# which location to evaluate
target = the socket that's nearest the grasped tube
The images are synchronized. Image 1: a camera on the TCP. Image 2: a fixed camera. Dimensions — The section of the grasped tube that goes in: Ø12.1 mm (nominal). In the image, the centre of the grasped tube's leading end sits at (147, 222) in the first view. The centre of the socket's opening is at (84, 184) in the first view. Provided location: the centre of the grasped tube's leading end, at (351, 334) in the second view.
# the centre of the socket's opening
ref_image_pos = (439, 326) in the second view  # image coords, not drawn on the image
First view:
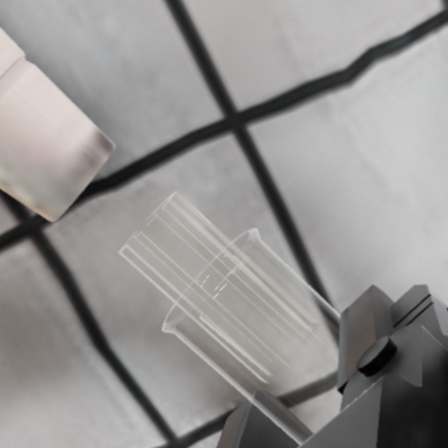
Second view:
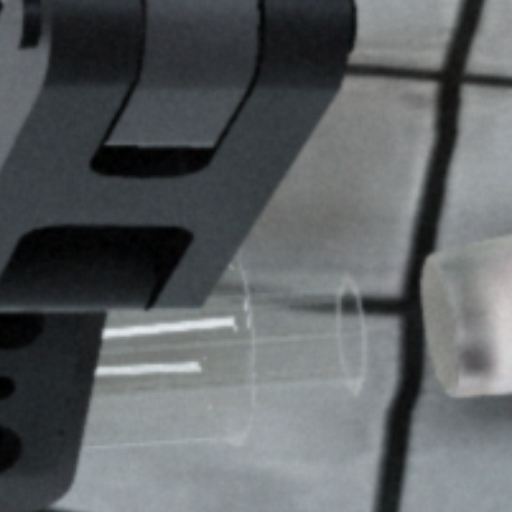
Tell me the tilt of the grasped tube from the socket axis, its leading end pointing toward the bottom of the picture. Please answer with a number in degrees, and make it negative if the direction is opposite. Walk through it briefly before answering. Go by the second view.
Leading end at (351, 334)
10 mm back along its center line: (254, 340)
If it were straight, that would be at (255, 349)
The difference has a component of 8.3 px toward the top of the picture
At about 9.93 px/mm, that's 8.3 / 9.93 = 0.8 mm
Its rear end leans asin(0.8 / 10) = 5° that way, so its leading end points toward the bottom of the picture
Answer: +5
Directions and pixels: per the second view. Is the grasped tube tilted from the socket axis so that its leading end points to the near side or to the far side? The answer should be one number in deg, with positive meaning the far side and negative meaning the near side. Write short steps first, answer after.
If it were straight, the grasped tube would be seen about 79° from end-on
It's seen about 77° from end-on
Its rear end leans 79 - 77 = 2° to the near side, so its leading end points to the far side
Answer: +2
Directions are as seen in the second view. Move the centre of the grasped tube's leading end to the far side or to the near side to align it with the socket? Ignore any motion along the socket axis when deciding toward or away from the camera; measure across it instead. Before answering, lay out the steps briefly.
The second view: leading end at (351, 334), socket at (439, 326)
The first view: leading end at (147, 222), socket at (84, 184)
Let g be the gap along the axis, d the offset away from the second view's camera, and s the offset downward in the second view
s ≈ -0.6 mm
In the second view it looks 8.9 mm out along the axis: 0.98 g + 0.22 d = 8.9
In the first view it looks -1.5 mm across the axis (down is positive): 0.49 d - 0.87 s = -1.5
Solving: g = 10.0 mm, d = -4.1 mm
Answer: far side
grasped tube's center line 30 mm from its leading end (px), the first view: (292, 354)
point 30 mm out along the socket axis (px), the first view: (237, 308)
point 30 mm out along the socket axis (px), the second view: (152, 371)
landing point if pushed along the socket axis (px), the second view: (446, 318)
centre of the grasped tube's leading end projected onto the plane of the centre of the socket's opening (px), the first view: (92, 177)
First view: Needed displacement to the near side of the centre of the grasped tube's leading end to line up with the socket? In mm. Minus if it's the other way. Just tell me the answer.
-4.0
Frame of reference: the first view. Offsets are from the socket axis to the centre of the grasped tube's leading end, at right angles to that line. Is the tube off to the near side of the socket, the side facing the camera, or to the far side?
near
